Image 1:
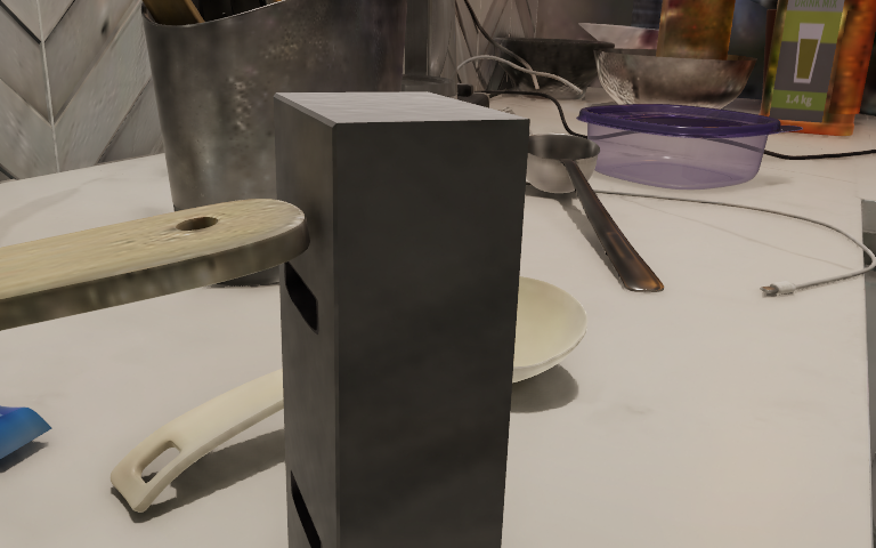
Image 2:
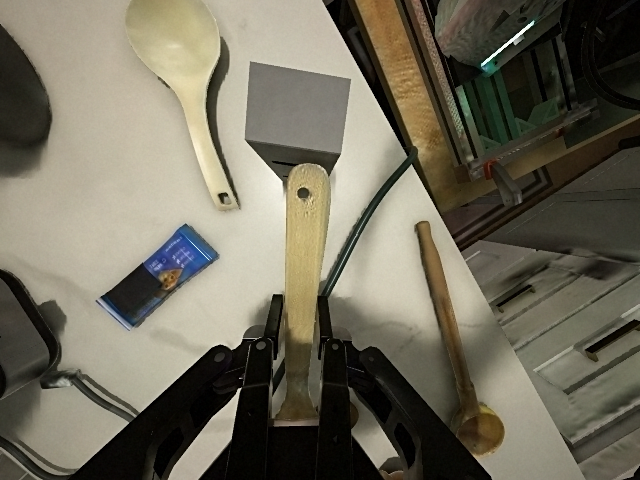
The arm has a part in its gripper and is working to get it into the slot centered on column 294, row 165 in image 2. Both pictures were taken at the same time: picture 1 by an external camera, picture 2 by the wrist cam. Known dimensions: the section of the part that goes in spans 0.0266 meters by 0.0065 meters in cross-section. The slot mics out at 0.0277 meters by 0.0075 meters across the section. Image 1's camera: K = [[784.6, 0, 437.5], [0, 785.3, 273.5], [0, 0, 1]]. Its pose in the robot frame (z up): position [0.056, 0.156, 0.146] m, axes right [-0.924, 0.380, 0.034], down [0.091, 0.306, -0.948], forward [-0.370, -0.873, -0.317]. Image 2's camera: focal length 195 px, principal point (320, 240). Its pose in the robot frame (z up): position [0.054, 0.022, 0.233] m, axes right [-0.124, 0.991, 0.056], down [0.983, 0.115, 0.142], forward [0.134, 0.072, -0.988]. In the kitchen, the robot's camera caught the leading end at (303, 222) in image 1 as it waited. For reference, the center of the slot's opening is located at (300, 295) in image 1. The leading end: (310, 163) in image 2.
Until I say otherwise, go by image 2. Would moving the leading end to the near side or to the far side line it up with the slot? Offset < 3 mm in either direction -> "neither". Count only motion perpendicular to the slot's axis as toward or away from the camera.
far side

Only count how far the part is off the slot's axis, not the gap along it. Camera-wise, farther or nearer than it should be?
Nearer

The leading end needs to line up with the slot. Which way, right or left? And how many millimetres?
10.0 mm left

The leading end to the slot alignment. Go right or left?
left

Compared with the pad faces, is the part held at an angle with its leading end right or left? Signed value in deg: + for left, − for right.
1

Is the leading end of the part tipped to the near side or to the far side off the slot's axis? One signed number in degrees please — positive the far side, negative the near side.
-8
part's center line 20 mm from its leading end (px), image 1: (192, 247)
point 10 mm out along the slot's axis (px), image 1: (250, 300)
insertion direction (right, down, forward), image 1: [0.92, -0.09, 0.37]
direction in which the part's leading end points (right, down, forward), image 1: [0.89, -0.25, 0.37]
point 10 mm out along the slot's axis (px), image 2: (292, 179)
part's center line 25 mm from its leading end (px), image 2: (308, 204)
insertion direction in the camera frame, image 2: [0.12, -0.98, -0.13]
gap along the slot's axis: 1.6 mm
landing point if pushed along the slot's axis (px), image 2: (310, 160)
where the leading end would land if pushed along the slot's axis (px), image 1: (311, 221)

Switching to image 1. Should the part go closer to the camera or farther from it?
Farther

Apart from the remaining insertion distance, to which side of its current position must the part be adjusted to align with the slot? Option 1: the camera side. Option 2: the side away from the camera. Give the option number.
2
